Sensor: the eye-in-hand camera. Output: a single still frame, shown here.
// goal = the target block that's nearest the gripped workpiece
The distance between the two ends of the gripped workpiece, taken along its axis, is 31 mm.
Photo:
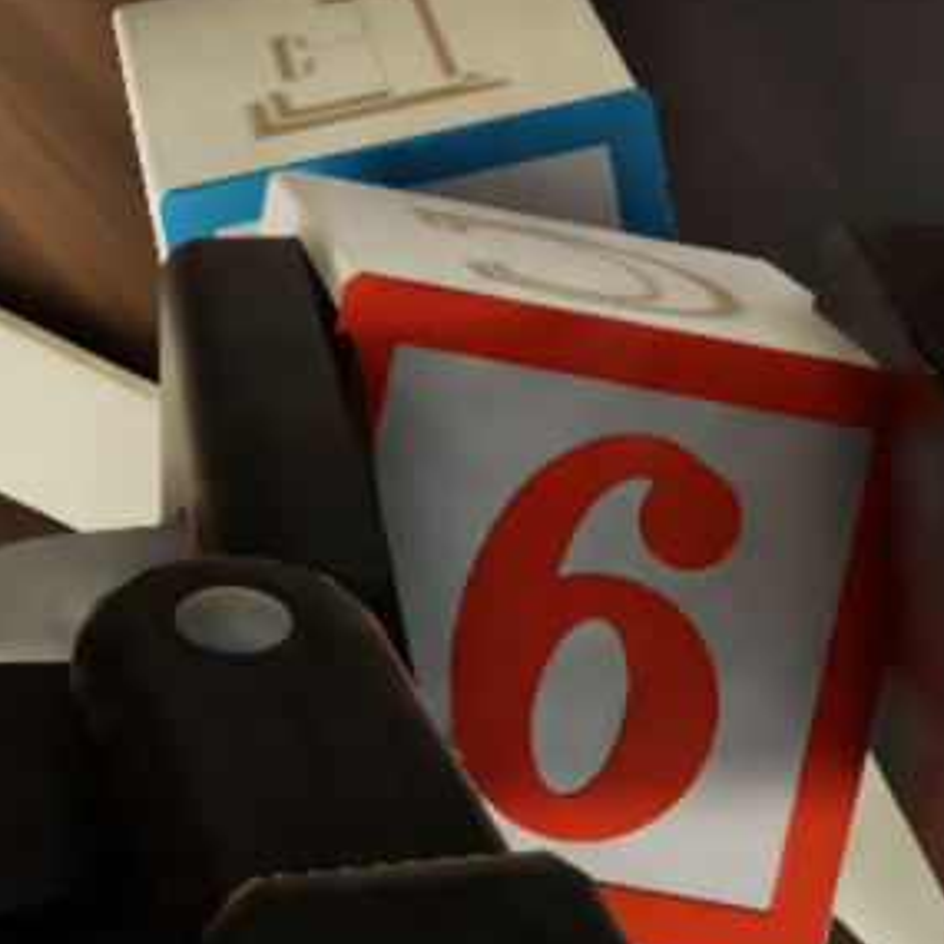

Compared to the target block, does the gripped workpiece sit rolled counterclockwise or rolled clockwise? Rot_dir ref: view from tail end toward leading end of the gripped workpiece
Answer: Clockwise

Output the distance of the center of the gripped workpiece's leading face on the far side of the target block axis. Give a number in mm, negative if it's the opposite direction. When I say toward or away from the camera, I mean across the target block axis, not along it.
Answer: +2.6

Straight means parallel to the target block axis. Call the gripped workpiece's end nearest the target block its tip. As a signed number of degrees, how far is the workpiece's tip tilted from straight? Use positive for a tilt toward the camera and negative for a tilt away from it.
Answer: -13°

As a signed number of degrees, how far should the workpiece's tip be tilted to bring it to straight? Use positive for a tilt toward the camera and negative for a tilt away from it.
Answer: +13°

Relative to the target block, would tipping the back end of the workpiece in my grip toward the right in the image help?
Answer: No

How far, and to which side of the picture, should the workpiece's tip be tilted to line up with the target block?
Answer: 4° to the right

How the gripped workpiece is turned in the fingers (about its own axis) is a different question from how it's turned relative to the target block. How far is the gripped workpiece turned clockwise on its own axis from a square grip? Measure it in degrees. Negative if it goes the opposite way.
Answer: +11
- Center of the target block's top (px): (440, 364)
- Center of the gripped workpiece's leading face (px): (468, 468)
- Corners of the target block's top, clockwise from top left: (141, 199), (651, 88), (728, 523), (240, 626)
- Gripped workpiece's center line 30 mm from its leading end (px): (573, 629)
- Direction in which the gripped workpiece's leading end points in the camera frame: [-0.02, -0.07, 1.00]
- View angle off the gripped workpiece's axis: 17 deg
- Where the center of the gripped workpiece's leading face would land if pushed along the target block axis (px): (447, 405)
